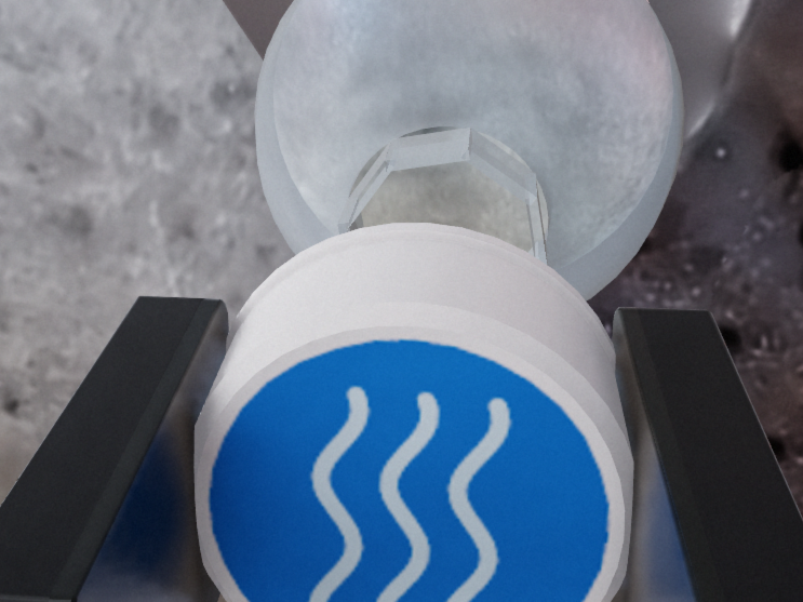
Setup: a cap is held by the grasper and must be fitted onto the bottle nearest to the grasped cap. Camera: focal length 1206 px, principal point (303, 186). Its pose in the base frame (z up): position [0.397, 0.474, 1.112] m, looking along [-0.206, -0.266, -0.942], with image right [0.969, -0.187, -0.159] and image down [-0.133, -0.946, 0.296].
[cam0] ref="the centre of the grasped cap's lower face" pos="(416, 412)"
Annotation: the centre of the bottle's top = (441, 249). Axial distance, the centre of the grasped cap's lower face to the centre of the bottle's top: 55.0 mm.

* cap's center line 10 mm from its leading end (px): (409, 484)
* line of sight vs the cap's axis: 30°
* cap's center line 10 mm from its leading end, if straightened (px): (406, 480)
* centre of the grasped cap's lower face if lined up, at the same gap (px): (406, 488)
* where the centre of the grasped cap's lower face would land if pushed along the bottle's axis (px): (448, 197)
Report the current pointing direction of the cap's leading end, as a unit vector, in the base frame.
[-0.02, 0.04, -1.00]
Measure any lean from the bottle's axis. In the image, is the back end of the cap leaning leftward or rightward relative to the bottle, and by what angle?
Rightward, 2°
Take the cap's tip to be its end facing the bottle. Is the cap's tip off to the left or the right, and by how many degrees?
The left, 2°
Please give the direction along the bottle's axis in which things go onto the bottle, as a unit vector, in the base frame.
[0.00, 0.00, -1.00]
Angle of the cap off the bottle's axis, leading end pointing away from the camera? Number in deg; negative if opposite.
-2
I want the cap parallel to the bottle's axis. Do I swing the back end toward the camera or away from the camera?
toward
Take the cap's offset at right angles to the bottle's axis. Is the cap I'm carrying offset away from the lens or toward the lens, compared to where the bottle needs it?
It's offset toward the lens.
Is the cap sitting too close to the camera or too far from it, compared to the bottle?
Too close
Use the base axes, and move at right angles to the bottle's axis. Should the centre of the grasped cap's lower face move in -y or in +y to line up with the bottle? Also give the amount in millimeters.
-y, 6.5 mm
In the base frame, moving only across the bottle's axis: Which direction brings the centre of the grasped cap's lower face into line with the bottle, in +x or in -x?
-x
